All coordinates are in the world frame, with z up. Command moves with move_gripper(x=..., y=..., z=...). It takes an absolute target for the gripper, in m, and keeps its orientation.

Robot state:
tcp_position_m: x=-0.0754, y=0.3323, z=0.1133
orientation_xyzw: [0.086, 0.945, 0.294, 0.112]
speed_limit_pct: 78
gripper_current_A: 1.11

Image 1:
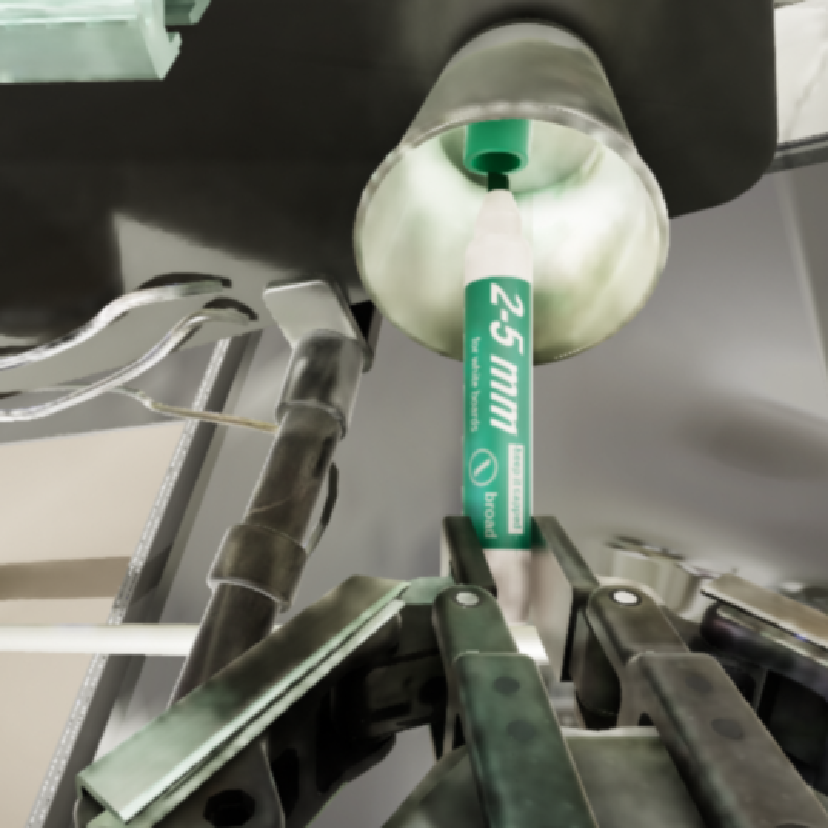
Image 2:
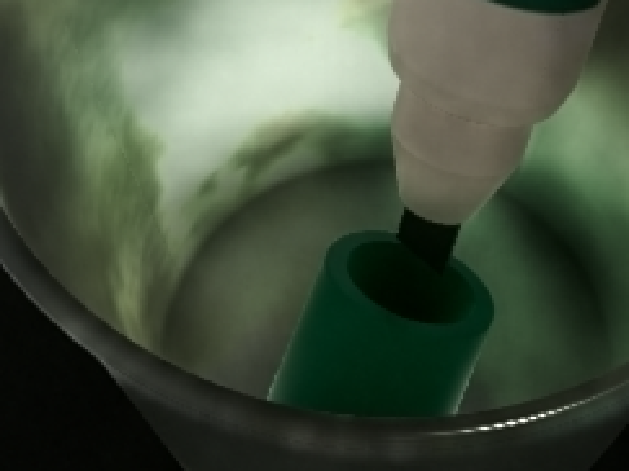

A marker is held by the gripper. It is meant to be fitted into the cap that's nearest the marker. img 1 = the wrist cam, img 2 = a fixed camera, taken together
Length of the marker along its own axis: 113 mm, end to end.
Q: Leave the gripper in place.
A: move_gripper(x=-0.0754, y=0.3323, z=0.1133)
